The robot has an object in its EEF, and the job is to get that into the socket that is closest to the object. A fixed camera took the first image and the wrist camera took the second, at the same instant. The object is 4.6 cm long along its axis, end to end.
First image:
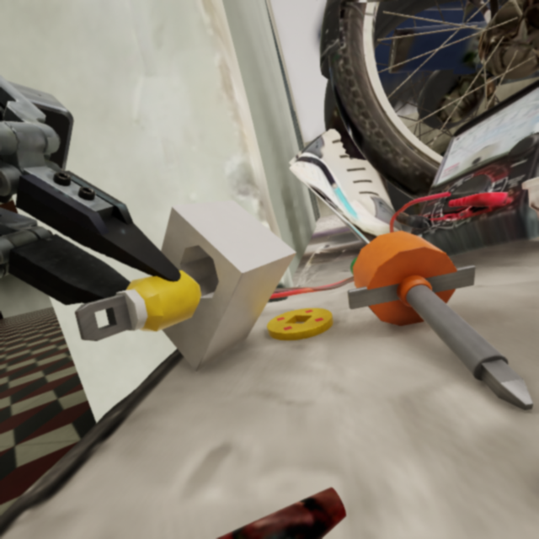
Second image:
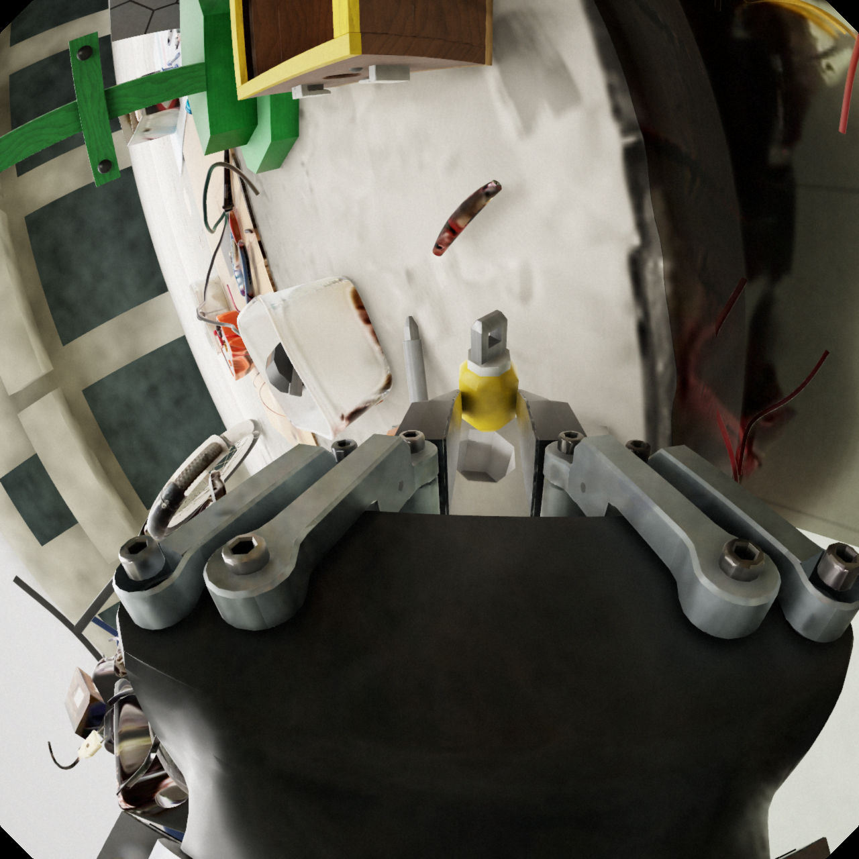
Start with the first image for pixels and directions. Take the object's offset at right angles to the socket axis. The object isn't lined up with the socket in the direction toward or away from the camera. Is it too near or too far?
Too near
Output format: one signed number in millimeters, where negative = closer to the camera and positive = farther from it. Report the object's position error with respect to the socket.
-4.3
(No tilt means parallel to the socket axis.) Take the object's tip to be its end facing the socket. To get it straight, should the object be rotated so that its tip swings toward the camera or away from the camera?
Toward the camera
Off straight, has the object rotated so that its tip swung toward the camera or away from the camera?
Away from the camera
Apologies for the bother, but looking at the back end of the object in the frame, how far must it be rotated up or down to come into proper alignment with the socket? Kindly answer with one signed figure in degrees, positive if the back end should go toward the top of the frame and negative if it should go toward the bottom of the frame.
-3°
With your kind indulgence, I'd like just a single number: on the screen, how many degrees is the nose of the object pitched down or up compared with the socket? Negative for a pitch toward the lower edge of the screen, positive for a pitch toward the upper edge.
-3°
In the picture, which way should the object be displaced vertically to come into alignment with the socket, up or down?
Up
